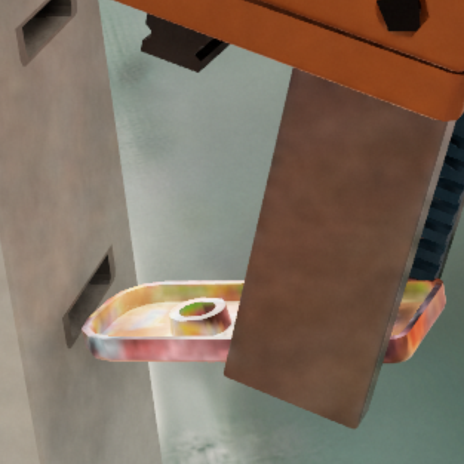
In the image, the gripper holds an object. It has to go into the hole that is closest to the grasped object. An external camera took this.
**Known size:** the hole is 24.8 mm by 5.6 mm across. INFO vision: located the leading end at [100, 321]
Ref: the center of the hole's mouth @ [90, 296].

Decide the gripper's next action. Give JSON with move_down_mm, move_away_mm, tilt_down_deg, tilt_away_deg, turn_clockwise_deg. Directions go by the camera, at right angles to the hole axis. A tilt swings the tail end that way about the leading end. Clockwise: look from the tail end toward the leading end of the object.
{"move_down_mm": -4.6, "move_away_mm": 10.9, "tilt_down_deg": 1, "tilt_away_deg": 12, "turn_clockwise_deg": -2}
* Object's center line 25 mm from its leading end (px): [225, 321]
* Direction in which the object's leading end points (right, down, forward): [-0.91, 0.00, 0.41]
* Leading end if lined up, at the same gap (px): [119, 296]
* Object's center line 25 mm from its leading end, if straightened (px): [235, 324]
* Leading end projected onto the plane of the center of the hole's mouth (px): [70, 321]
